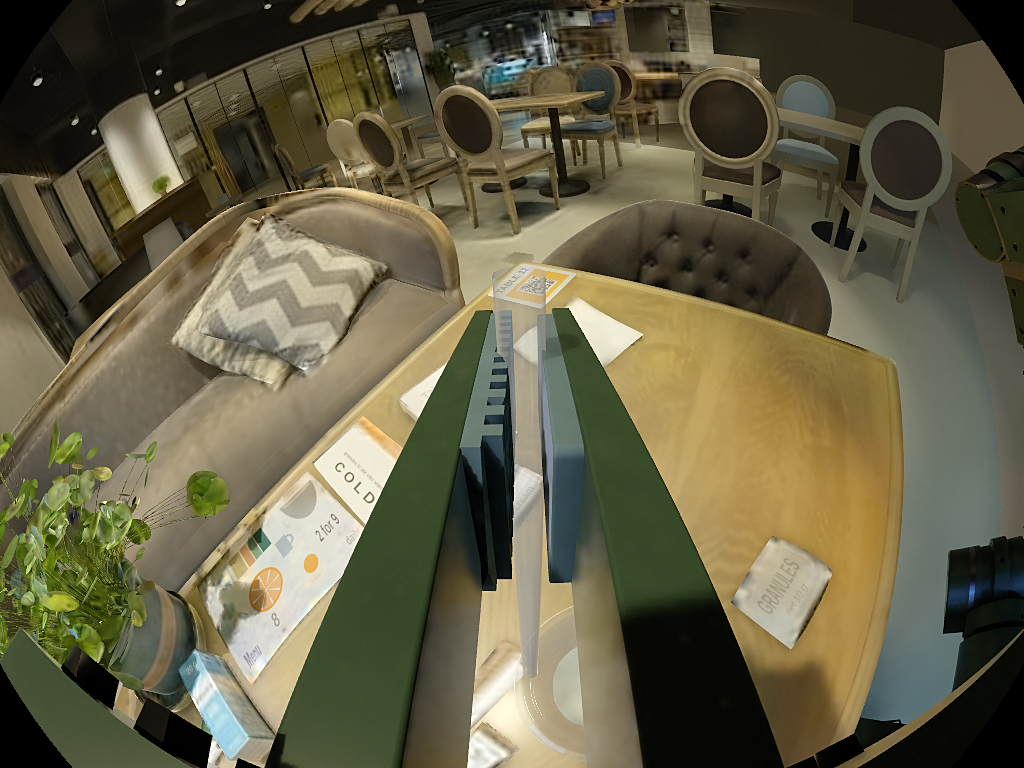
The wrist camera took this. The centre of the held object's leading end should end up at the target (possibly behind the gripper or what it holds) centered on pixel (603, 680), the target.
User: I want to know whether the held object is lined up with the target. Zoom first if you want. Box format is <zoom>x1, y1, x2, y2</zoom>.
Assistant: <zoom>290, 288, 770, 768</zoom>
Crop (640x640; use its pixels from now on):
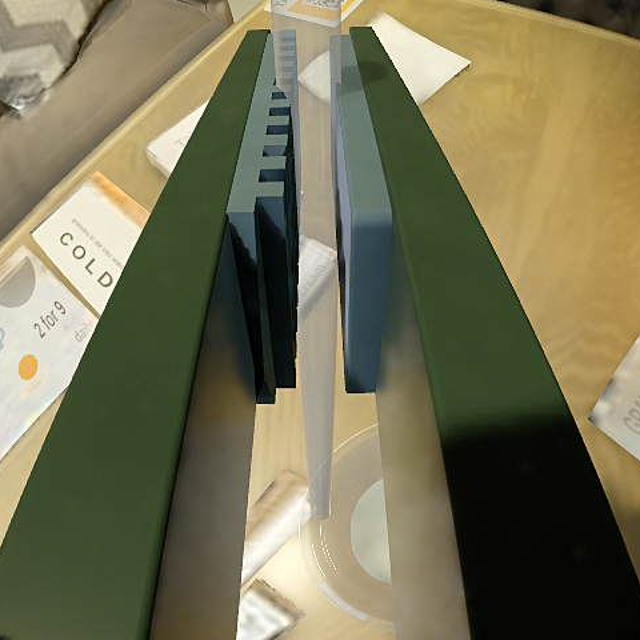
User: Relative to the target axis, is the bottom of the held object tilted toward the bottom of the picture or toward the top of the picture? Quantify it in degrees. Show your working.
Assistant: Bottom at (320, 511)
50 mm back along its center line: (319, 472)
If it were straight, that would be at (296, 501)
The difference has a component of 28.2 px toward the top of the picture
At about 3.22 px/mm, that's 28.2 / 3.22 = 8.8 mm
Its top leans asin(8.8 / 50) = 10° that way, so its bottom points toward the bottom of the picture
Answer: 10° down
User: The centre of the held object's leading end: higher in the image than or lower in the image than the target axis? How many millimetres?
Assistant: 6.8 mm higher
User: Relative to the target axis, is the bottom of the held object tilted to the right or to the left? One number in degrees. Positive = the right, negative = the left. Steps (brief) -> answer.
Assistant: Bottom at (320, 511)
50 mm back along its center line: (319, 472)
If it were straight, that would be at (296, 501)
The difference has a component of 23.2 px to the right
At about 3.45 px/mm, that's 23.2 / 3.45 = 6.7 mm
Its top leans asin(6.7 / 50) = 8° that way, so its bottom points to the left
Answer: -8
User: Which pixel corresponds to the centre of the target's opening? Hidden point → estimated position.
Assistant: (417, 522)
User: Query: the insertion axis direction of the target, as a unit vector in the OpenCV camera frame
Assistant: [0.18, 0.69, 0.70]
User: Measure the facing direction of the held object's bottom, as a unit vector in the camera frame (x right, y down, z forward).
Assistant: [0.04, 0.82, 0.57]
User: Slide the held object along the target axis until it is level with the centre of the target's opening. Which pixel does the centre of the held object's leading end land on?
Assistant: (323, 512)
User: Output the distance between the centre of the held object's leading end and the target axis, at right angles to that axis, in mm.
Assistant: 36.0
